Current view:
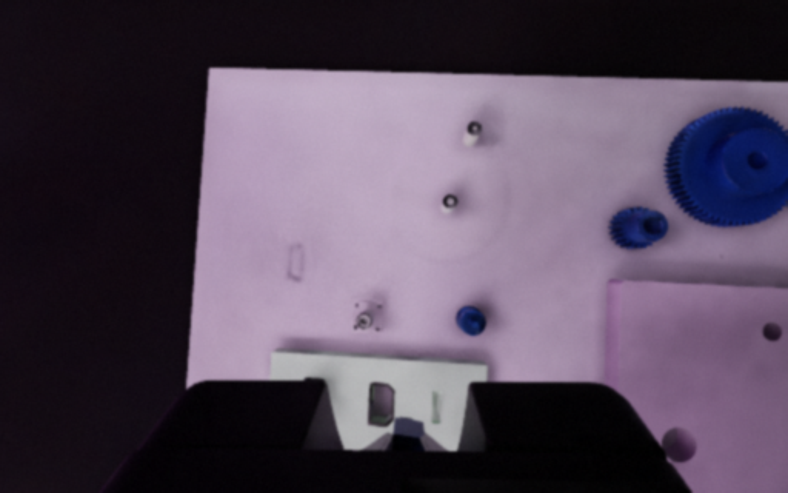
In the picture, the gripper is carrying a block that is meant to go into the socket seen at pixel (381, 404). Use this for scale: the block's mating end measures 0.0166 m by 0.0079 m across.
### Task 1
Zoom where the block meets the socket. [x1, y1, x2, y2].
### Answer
[320, 333, 480, 493]
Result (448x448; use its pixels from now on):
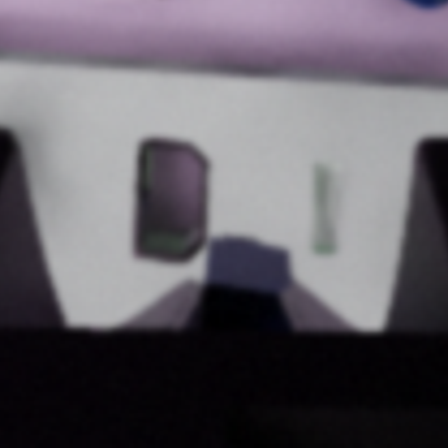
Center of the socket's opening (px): x=171, y=201
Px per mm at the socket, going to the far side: 5.3
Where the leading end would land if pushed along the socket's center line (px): x=243, y=208
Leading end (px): x=240, y=292
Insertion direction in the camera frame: [0.05, 0.04, 1.00]
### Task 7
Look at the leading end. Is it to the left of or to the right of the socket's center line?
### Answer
Right
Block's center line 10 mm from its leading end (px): x=240, y=319
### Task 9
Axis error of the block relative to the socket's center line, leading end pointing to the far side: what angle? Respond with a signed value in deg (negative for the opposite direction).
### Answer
4.2
